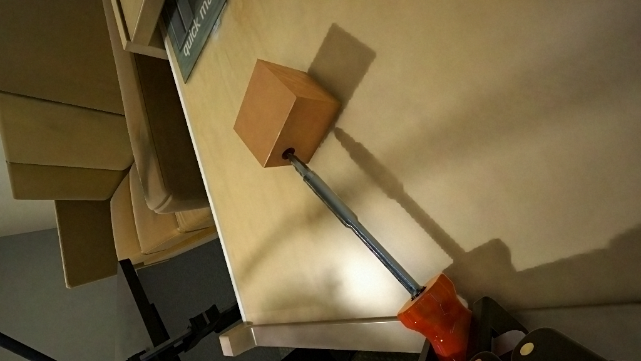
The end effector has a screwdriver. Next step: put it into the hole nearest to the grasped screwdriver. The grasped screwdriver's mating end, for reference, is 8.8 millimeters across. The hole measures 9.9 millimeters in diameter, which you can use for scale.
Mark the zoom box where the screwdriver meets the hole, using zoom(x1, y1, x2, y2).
zoom(230, 120, 330, 220)
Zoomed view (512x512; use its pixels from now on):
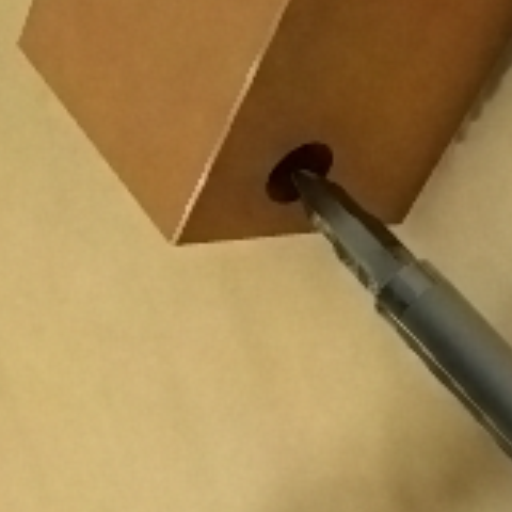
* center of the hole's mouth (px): [299, 173]
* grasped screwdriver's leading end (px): [295, 170]
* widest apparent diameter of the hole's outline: 79 px
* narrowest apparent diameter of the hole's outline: 44 px
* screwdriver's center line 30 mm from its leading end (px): [446, 332]
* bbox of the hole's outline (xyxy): [266, 142, 332, 203]
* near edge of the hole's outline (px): [285, 155]
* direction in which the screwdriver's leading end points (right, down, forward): [-0.63, -0.66, 0.40]
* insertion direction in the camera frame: [-0.60, -0.68, 0.42]
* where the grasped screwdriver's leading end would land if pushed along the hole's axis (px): [293, 168]

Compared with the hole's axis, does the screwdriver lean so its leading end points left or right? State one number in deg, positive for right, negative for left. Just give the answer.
-2.2

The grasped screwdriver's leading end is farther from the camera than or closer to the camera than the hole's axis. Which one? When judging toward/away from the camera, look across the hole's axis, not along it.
closer

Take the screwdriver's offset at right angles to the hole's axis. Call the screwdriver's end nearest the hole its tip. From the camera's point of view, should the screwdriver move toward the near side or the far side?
Toward the far side.
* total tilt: 2.4°
